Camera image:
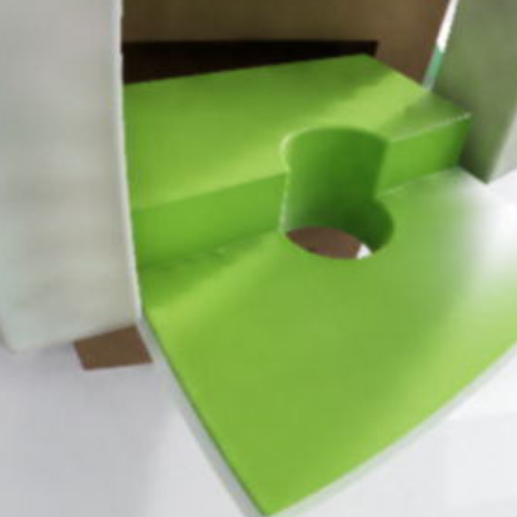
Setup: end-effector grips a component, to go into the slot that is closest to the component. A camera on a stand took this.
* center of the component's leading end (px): (236, 117)
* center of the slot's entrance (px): (233, 89)
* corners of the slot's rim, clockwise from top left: (72, 43), (379, 40), (355, 124), (80, 143)
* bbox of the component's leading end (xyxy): [70, 53, 365, 195]
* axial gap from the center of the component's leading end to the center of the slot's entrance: 8 mm
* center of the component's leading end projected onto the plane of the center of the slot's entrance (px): (226, 96)

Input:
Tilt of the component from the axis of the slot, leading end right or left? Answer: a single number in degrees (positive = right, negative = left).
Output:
-13

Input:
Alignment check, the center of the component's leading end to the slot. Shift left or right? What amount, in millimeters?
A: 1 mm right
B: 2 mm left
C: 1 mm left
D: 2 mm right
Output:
D
